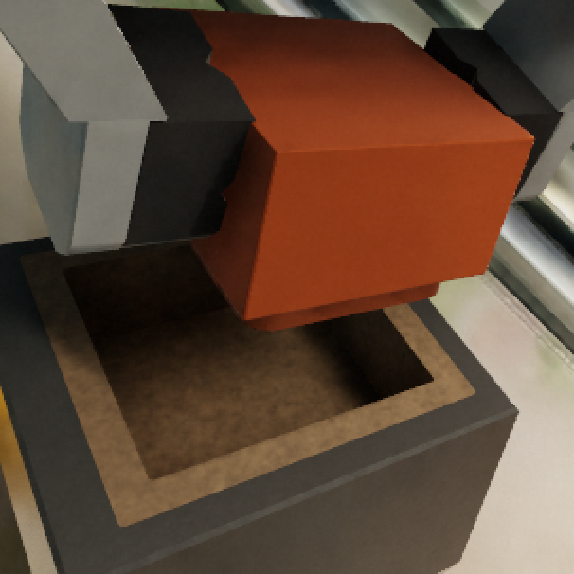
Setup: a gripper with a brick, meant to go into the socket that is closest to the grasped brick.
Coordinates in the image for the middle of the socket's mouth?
[249, 325]

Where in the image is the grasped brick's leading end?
[305, 250]

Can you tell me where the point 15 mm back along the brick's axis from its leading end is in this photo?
[329, 145]

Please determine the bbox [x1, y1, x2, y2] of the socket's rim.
[61, 220, 435, 481]

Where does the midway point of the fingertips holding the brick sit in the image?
[312, 193]

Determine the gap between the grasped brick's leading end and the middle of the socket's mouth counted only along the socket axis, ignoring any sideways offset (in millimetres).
13.3 mm

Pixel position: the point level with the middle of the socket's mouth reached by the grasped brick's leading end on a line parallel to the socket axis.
[295, 326]

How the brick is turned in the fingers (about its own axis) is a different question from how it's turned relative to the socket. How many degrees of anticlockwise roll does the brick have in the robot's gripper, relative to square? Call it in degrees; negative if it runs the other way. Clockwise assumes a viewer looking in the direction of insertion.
0

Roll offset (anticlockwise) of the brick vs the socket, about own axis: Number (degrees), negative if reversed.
1

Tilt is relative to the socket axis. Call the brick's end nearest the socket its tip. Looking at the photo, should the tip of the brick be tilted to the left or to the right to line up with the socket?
To the right.

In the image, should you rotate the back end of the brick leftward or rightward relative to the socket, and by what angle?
Leftward, 4°

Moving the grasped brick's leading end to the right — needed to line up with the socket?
no

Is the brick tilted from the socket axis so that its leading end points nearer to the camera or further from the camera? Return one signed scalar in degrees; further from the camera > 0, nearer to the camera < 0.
-5

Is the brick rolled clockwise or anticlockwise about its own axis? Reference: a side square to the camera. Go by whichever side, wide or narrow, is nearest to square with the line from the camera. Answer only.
anticlockwise
